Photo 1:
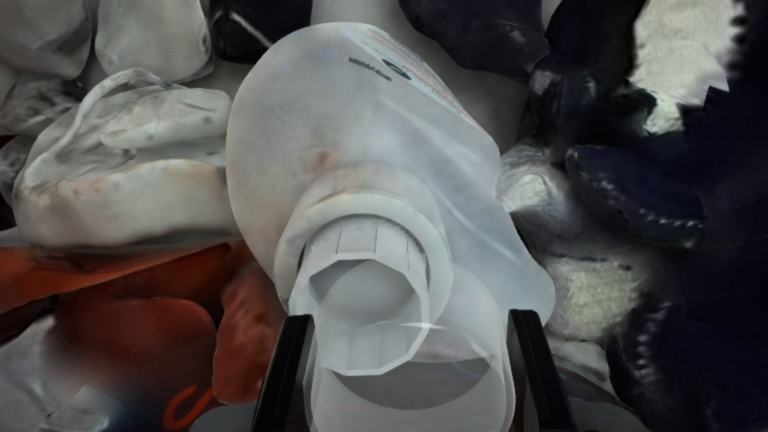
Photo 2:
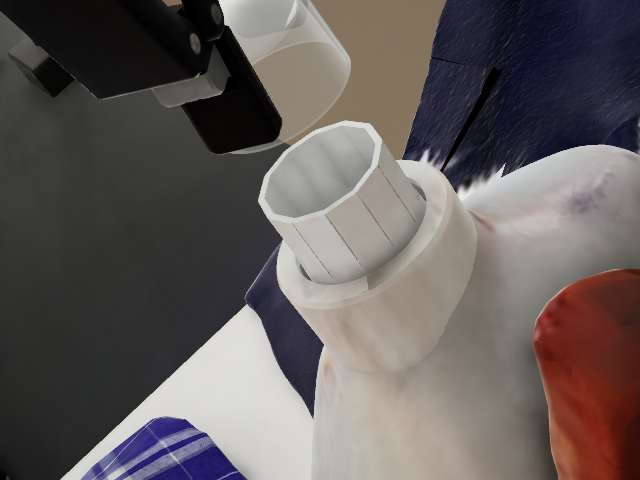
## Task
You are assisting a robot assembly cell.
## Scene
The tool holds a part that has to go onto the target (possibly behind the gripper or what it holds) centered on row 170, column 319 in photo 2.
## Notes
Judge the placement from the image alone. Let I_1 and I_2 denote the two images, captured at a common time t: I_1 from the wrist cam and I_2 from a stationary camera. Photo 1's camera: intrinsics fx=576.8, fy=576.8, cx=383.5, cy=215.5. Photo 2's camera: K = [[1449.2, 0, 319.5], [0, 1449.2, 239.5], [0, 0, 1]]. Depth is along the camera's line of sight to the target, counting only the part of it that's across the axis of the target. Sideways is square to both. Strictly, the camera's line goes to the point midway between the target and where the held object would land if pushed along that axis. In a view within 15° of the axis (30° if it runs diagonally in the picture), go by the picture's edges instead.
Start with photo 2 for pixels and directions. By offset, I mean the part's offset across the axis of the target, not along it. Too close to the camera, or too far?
Too far.

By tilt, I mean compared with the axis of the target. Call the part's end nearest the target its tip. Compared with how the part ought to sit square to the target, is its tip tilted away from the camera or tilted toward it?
Away from the camera

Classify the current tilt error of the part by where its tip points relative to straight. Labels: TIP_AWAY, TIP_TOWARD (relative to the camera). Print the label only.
TIP_AWAY
